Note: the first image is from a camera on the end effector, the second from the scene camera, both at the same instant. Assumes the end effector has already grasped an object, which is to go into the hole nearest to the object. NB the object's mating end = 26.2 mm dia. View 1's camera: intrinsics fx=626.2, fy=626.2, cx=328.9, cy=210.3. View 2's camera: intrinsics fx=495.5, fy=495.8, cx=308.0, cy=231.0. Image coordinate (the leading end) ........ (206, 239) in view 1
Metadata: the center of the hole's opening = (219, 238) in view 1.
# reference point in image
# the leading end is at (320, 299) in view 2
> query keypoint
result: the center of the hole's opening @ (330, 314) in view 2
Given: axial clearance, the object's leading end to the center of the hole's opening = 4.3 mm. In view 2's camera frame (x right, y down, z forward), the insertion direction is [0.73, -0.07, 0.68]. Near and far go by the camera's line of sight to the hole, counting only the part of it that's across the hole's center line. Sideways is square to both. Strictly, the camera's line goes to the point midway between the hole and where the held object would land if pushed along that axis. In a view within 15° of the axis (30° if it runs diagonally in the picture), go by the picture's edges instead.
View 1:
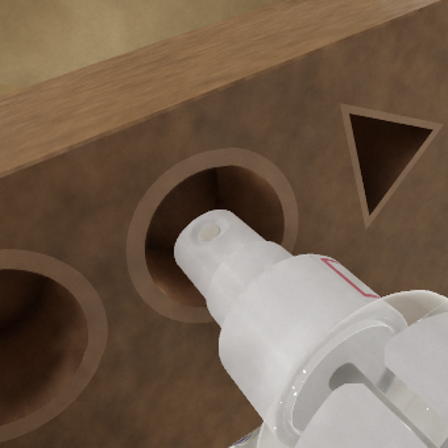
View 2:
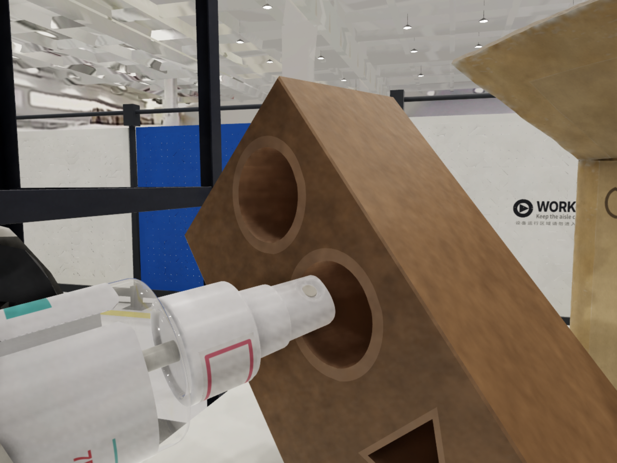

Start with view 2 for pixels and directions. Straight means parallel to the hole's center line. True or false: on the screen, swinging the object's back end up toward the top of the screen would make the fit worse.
False
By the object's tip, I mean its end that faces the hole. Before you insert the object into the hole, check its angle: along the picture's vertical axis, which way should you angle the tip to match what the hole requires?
Down
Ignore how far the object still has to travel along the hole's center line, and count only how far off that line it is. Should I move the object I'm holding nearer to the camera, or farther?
I should move it farther.
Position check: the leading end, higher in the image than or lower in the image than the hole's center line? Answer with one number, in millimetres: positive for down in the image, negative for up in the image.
-4.9
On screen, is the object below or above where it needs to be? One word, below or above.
above
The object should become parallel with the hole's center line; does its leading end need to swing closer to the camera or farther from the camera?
Farther
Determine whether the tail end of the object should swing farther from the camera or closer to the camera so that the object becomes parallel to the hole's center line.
Closer
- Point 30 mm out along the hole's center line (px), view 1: (293, 297)
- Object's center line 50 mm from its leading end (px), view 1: (370, 405)
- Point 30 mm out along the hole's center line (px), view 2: (246, 335)
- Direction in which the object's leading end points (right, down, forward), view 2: [0.81, -0.21, 0.55]
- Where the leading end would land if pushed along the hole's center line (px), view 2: (331, 296)
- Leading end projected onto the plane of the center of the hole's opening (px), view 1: (197, 232)
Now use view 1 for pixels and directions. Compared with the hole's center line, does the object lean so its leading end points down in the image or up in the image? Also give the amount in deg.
Up, 4°
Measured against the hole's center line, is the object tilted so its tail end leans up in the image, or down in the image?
Down
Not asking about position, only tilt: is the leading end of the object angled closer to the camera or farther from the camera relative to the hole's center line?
Closer
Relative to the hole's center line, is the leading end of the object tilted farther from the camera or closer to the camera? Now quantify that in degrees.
Closer, 11°
